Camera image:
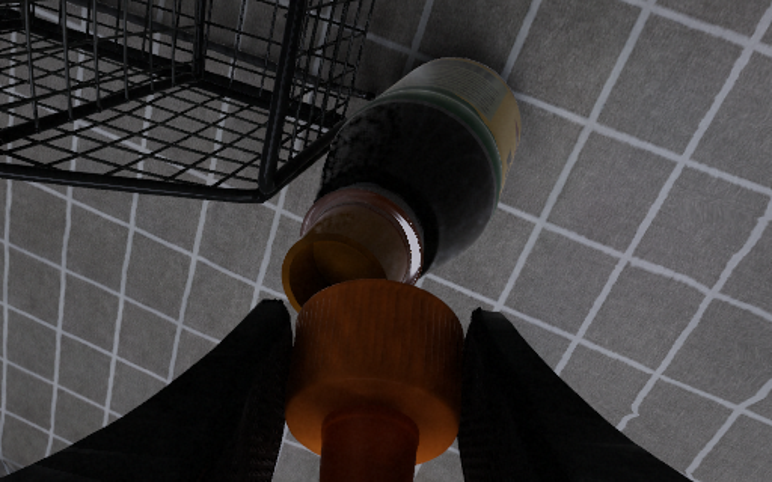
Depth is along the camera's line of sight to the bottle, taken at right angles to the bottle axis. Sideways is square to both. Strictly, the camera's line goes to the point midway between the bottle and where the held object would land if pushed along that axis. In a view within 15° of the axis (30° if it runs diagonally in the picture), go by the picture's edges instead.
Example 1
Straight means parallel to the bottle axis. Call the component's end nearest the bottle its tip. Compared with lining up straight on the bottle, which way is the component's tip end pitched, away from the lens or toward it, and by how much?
Toward the lens, 11°
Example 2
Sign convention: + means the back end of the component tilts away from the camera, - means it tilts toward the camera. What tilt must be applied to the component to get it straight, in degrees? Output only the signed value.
-11
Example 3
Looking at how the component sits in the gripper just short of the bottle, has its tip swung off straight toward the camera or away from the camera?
Its tip has swung 11° toward the camera.
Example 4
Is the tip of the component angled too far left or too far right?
Too far left
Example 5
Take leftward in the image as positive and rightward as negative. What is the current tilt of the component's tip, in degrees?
18°
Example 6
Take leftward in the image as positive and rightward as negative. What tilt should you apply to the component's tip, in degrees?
-18°
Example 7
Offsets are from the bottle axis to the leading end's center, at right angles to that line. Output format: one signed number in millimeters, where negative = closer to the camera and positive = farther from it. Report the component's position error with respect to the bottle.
-7.6
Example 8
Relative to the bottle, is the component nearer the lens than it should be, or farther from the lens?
Nearer
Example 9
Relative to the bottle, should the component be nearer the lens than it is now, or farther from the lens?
Farther
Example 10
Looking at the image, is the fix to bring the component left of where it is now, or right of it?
The fix is to bring it left.
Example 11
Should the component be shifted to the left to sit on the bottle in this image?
Yes
